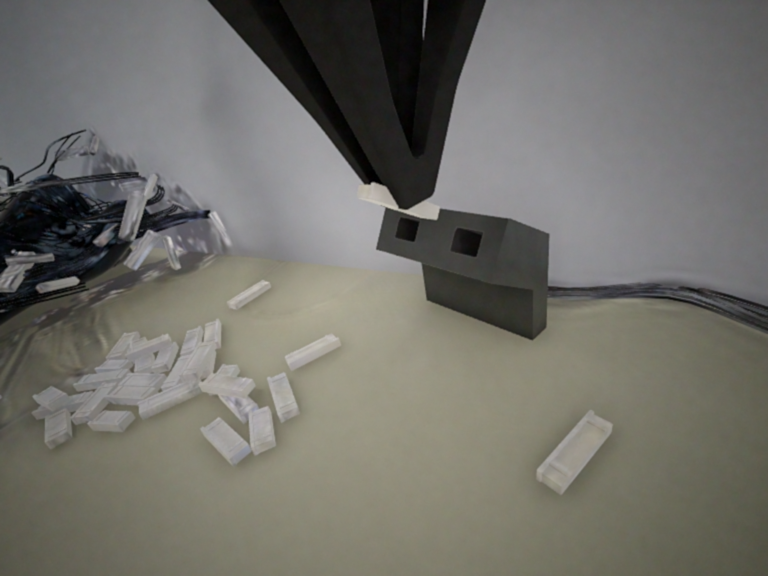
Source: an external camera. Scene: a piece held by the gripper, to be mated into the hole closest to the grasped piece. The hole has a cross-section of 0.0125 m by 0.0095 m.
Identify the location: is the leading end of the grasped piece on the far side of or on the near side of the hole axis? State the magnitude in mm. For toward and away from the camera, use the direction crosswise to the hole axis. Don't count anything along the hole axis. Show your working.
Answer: Leading end at [430, 212], hole at [466, 242]
Gap along the axis ≈ 16.4 mm
Pushed straight in, it lands at [457, 221]
Its miss has a component of 14.5 px to the far side
Scale that way ≈ 2.13 px/mm
Offset = 14.5 / 2.13 = 6.8 mm
Final answer: 6.8 mm to the far side

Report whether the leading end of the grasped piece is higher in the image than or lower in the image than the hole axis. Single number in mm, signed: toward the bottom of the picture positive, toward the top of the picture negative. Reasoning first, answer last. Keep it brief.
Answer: Leading end at [430, 212], hole at [466, 242]
Gap along the axis ≈ 16.4 mm
Pushed straight in, it lands at [457, 221]
Its miss has a component of 17.7 px toward the top of the picture
Scale that way ≈ 2.68 px/mm
Offset = 17.7 / 2.68 = 6.6 mm
Final answer: -6.6

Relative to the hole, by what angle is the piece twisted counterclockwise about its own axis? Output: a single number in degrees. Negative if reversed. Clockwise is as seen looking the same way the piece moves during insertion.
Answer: 1

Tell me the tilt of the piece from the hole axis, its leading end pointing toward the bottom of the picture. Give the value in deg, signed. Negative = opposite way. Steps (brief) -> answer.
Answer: Leading end at [430, 212]
30 mm back along its center line: [367, 191]
If it were straight, that would be at [367, 191]
The difference has a component of 0.9 px toward the top of the picture
At about 3.41 px/mm, that's 0.9 / 3.41 = 0.3 mm
Its rear end leans asin(0.3 / 30) = 1° that way, so its leading end points toward the bottom of the picture
Final answer: 1
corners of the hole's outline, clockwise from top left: [456, 227], [483, 232], [476, 257], [449, 251]
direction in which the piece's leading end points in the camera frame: [0.72, 0.08, 0.69]
